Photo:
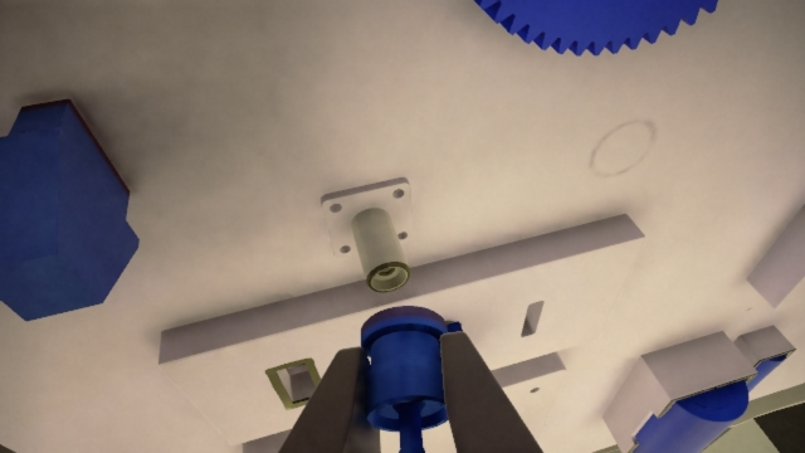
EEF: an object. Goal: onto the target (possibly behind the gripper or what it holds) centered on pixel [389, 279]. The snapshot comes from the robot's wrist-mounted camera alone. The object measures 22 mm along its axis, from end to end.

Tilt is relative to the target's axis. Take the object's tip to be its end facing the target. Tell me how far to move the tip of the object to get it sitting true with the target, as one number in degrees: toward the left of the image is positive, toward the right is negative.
12°
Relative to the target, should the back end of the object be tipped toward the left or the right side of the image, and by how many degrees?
Toward the right side, 12 degrees
